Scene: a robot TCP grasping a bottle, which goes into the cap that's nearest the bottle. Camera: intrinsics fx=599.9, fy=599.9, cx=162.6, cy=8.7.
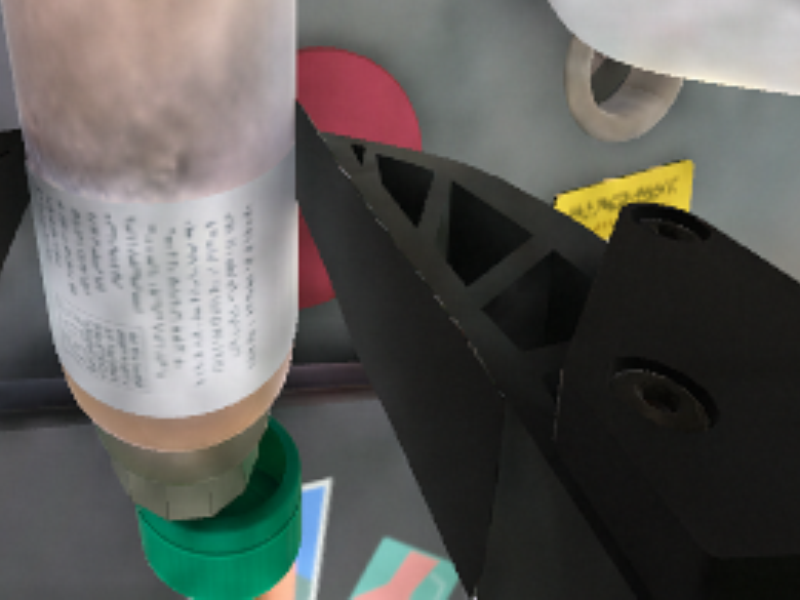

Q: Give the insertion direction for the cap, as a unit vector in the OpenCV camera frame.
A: [0.08, 1.00, 0.04]
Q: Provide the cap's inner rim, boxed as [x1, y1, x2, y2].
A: [145, 406, 286, 518]
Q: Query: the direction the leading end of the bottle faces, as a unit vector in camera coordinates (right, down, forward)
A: [0.07, 0.95, 0.29]
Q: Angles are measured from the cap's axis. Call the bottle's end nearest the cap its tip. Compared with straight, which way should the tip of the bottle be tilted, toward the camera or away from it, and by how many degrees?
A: Toward the camera, 14°
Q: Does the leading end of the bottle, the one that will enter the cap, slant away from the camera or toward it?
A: away
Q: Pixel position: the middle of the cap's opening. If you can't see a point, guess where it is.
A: (215, 456)
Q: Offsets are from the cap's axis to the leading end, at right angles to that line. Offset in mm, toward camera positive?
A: 2.5 mm
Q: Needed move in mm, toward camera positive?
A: -2.5 mm
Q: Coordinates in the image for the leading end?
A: (184, 440)
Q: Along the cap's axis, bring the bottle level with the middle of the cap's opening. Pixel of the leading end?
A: (186, 466)
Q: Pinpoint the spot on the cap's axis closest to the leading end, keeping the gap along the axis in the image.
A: (213, 429)
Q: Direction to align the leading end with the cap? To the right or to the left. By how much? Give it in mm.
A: Right, 7.1 mm
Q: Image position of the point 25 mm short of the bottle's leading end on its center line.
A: (177, 357)
